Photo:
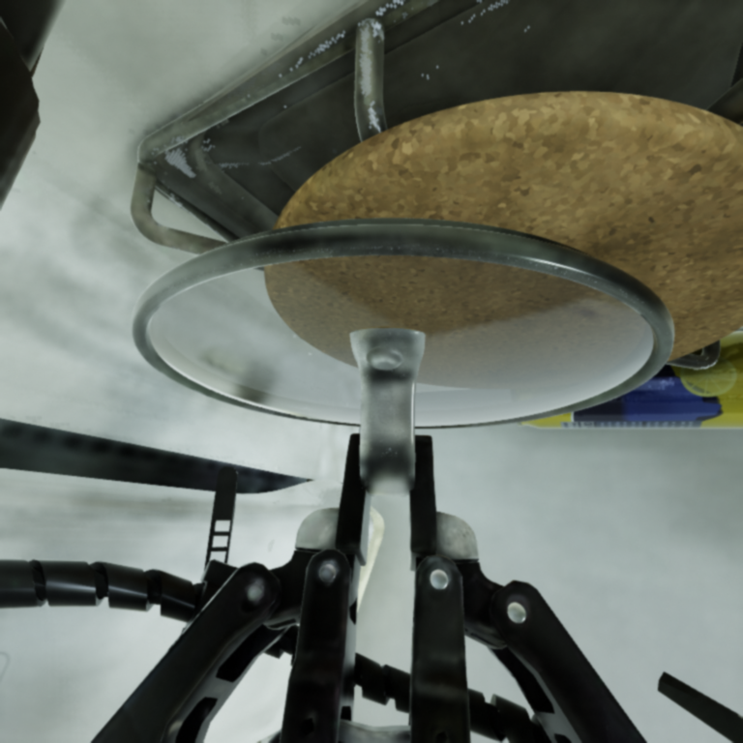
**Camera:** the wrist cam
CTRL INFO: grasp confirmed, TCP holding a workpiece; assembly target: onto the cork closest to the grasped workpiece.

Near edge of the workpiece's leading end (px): [350, 214]
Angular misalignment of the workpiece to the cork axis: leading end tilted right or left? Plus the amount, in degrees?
3 degrees left
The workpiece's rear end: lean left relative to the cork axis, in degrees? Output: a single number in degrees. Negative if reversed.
-3
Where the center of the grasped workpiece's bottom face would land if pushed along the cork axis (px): [397, 306]
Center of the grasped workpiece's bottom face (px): [392, 361]
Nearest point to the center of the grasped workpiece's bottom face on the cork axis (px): [489, 377]
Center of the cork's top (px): [489, 325]
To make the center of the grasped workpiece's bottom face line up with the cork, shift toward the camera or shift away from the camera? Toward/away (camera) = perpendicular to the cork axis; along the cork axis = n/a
Away
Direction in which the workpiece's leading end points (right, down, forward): [0.04, -0.95, 0.32]
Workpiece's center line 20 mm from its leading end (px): [391, 414]
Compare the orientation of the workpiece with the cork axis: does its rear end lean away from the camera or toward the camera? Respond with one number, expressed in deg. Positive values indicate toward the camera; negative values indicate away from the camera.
-1
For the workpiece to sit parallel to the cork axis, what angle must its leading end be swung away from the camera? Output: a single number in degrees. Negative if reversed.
+1
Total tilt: 3 degrees
